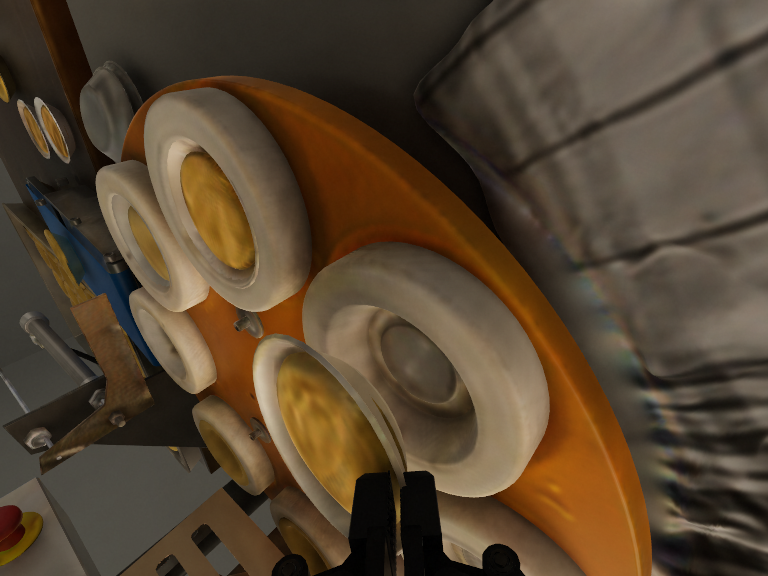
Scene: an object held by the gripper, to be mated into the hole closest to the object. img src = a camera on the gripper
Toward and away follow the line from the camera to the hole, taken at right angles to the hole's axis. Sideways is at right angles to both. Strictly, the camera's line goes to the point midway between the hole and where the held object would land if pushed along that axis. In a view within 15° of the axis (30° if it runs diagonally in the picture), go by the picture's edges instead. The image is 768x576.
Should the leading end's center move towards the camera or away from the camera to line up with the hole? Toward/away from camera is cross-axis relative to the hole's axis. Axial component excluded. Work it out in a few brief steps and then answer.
Leading end at (353, 420), hole at (394, 388)
Gap along the axis ≈ 23.9 mm
Pushed straight in, it lands at (398, 379)
Its miss has a component of 9.2 px towards the camera
Scale that way ≈ 1.46 px/mm
Offset = 9.2 / 1.46 = 6.3 mm
Final answer: away
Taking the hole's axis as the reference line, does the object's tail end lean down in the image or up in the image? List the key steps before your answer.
Leading end at (353, 420)
10 mm back along its center line: (330, 437)
If it were straight, that would be at (332, 439)
The difference has a component of 2.9 px up in the image
At about 3.22 px/mm, that's 2.9 / 3.22 = 0.9 mm
Its tail end leans asin(0.9 / 10) = 5° that way, so its leading end points down in the image
Final answer: up
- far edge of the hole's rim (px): (362, 416)
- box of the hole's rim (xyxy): [330, 306, 477, 464]
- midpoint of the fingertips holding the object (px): (397, 472)
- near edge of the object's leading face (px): (382, 393)
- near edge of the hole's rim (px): (438, 348)
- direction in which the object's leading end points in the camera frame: [0.69, -0.35, 0.63]
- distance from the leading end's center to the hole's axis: 6.5 mm
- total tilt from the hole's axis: 5°
